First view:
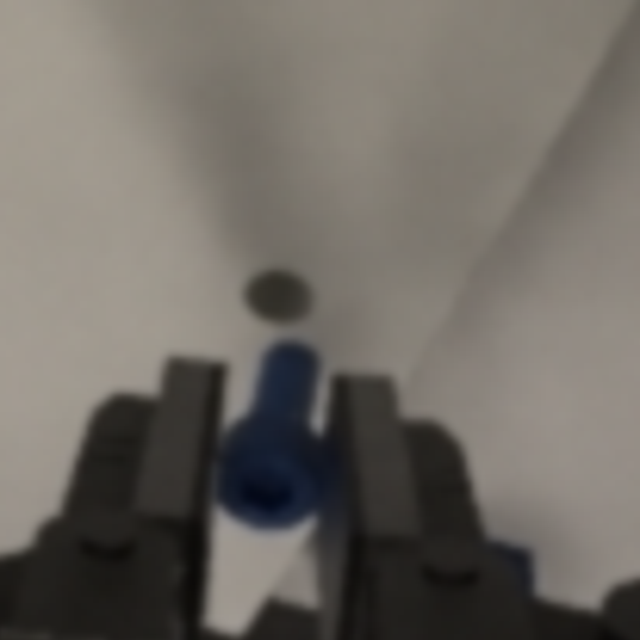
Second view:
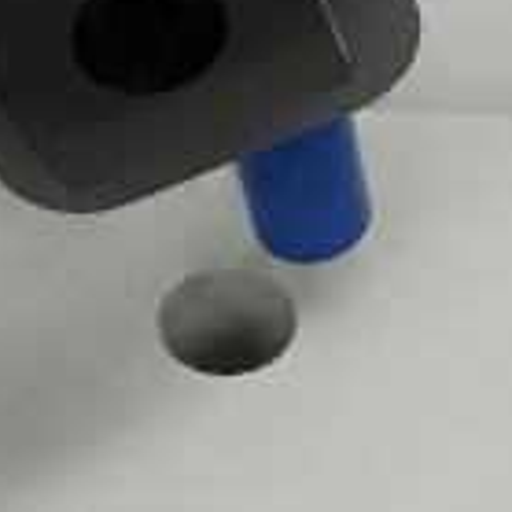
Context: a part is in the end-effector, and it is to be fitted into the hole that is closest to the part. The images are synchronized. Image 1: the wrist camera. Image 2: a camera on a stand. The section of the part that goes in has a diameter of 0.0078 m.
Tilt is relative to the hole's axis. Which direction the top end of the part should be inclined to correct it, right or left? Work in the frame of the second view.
It should be inclined to the right.

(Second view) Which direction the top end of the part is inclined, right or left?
It is inclined to the left.

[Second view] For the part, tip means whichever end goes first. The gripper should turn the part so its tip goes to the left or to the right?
So the tip goes to the left.

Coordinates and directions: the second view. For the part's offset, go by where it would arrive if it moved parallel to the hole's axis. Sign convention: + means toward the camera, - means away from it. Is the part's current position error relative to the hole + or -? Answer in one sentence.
The error is -.

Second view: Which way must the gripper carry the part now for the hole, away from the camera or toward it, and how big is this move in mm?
Toward the camera, 4 mm.

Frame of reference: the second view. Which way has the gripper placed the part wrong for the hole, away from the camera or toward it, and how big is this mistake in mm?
Away from the camera, 4 mm.

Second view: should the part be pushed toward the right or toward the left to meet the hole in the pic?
toward the left

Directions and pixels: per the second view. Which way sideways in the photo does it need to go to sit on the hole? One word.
left

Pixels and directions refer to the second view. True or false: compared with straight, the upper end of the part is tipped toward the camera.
True

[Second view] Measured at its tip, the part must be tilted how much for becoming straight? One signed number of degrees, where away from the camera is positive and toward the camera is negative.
-4°

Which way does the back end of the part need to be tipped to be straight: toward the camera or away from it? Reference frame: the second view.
The back end needs to be tipped away from the camera.
